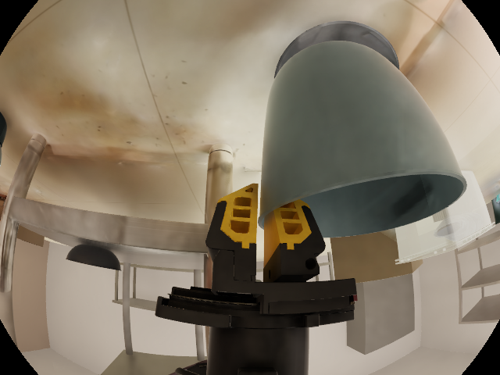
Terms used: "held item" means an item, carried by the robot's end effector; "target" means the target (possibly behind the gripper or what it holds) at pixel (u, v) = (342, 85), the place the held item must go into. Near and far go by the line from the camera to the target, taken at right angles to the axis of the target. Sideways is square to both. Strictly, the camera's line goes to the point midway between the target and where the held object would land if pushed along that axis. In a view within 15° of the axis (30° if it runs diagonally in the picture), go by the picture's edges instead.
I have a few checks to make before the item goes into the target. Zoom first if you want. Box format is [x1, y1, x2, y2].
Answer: [150, 0, 450, 300]
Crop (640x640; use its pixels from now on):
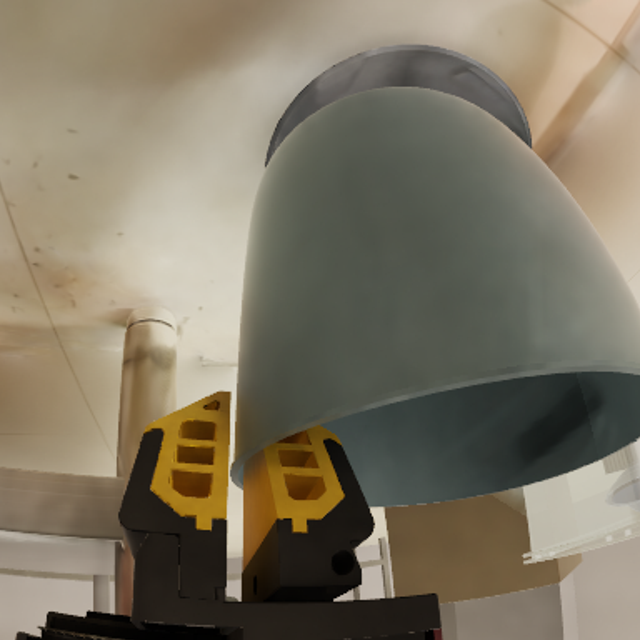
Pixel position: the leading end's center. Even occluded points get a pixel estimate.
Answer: (395, 208)
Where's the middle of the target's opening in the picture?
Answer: (410, 181)
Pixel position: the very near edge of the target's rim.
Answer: (339, 68)
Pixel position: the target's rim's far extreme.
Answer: (447, 260)
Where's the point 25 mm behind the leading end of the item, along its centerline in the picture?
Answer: (406, 240)
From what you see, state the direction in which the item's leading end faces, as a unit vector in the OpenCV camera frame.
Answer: [0.03, -0.92, 0.39]
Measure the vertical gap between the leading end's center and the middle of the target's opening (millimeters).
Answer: 26
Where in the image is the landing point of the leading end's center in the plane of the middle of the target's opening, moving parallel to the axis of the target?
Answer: (381, 181)
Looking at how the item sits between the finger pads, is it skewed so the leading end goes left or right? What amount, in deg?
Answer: 1° left
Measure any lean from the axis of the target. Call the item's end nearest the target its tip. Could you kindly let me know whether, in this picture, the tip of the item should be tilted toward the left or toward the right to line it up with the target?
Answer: The tip should be tilted toward the left.
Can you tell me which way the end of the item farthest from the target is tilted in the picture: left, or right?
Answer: Left
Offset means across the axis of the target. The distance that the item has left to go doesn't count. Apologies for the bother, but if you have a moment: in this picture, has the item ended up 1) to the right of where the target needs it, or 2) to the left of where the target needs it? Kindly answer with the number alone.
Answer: 2
